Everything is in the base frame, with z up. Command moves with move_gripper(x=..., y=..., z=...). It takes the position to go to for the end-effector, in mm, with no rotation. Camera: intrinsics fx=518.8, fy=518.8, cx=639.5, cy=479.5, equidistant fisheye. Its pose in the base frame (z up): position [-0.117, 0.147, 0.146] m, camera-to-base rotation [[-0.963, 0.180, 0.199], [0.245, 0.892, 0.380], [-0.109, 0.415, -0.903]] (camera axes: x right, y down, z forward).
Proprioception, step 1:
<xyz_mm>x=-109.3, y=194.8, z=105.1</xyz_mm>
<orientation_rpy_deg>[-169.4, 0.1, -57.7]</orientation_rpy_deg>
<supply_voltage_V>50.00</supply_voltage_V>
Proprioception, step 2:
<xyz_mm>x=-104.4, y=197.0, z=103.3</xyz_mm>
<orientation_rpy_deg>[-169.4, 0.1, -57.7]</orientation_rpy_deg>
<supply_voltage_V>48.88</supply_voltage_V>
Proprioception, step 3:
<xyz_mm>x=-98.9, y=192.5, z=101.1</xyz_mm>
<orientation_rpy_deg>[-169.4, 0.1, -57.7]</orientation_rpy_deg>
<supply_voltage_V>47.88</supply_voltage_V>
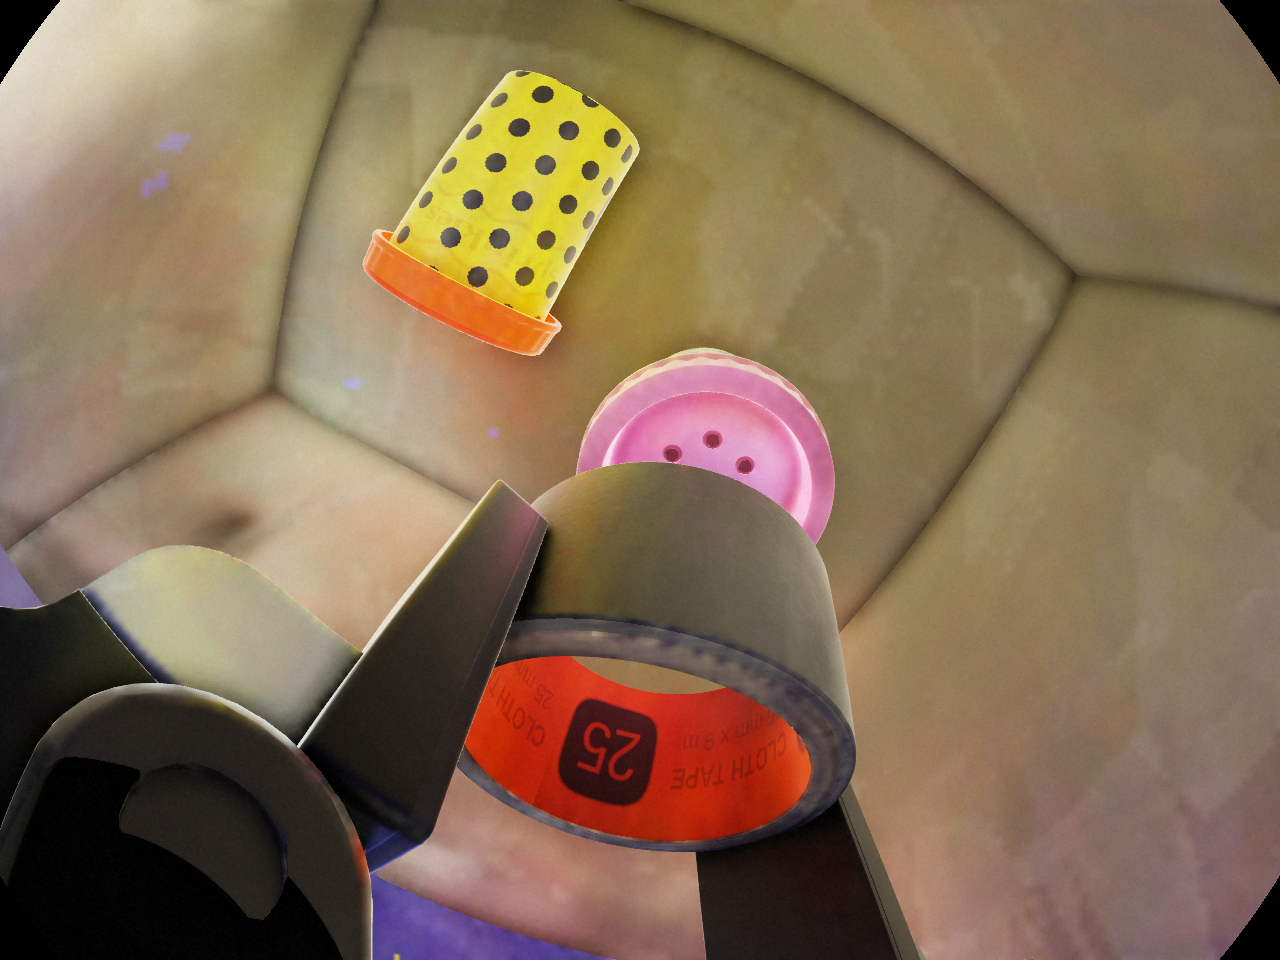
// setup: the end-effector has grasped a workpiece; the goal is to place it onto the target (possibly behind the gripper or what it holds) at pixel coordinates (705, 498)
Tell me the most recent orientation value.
[-169.4, 0.1, -57.7]
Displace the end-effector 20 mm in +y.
move_gripper(x=-98.9, y=212.5, z=101.1)
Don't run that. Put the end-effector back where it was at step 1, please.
move_gripper(x=-109.3, y=194.8, z=105.1)
